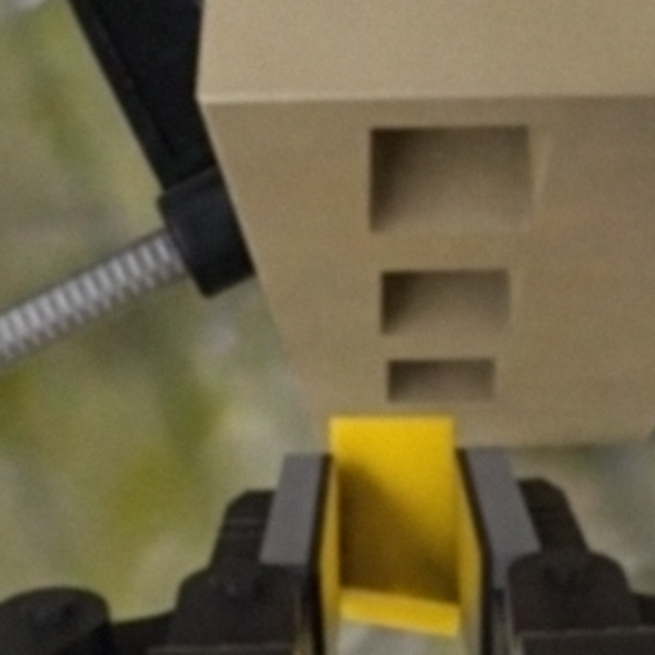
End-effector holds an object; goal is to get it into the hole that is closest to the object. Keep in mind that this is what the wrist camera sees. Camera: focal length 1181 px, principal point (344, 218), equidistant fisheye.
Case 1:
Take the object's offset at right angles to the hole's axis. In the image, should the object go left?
No
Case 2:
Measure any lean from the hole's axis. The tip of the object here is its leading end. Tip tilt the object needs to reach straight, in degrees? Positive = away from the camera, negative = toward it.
-5°
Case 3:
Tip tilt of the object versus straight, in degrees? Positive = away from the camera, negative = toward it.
+5°
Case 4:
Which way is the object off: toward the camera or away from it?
Away from the camera, 4.2 mm.
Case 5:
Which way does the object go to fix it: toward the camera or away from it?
Toward the camera, 4.2 mm.
